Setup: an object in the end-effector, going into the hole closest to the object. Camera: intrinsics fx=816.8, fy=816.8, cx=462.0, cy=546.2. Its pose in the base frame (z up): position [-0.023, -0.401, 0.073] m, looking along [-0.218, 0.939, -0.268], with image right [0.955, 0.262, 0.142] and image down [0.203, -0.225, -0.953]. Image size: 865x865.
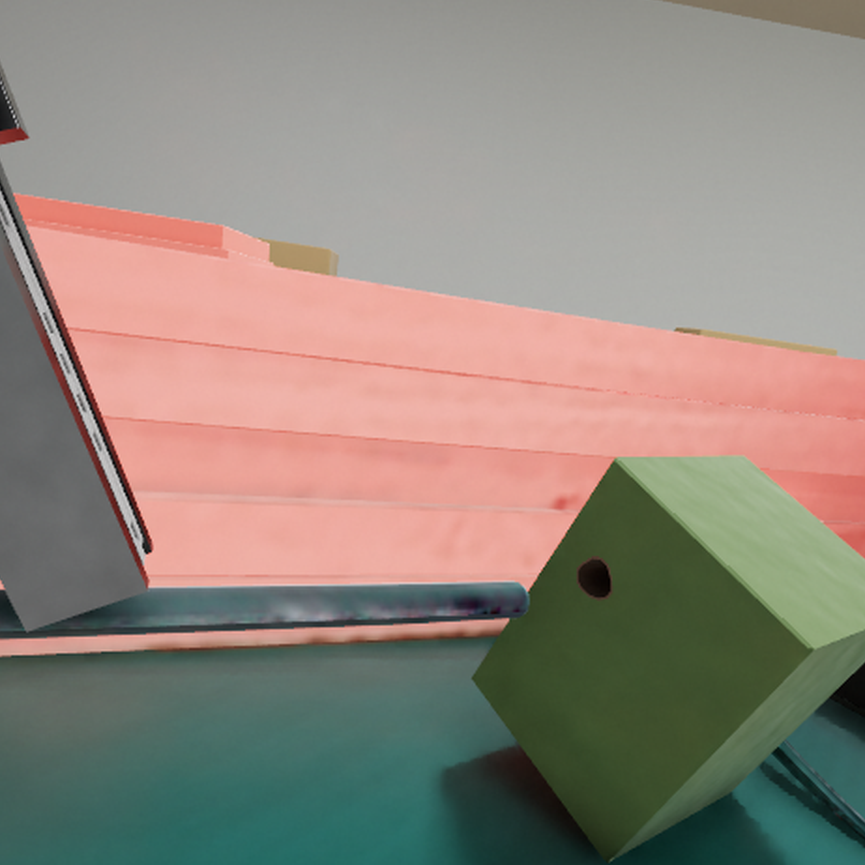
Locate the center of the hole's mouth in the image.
(594, 580)

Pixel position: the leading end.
(522, 599)

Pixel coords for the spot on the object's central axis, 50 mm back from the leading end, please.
(172, 609)

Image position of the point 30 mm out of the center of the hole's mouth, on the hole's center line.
(473, 601)

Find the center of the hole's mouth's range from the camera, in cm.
14.8 cm

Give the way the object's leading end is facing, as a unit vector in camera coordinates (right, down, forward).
[0.84, 0.01, 0.54]

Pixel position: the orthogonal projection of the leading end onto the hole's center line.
(482, 600)

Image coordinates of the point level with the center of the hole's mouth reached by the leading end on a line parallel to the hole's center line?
(633, 578)

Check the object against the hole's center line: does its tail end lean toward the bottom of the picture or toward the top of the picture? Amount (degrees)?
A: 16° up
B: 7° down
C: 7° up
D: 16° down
C

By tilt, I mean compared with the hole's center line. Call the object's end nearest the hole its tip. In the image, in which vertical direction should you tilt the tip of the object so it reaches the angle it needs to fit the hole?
Up

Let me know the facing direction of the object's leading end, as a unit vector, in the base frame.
[0.69, 0.72, -0.04]

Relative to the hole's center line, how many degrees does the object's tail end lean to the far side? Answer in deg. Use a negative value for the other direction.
10

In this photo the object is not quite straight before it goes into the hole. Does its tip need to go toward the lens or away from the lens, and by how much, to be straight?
Away from the lens, 10°

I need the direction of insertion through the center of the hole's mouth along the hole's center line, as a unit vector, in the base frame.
[0.53, 0.85, 0.00]

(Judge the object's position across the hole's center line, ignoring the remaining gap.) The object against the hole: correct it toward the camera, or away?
away

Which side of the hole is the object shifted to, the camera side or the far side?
The camera side, 8 mm.
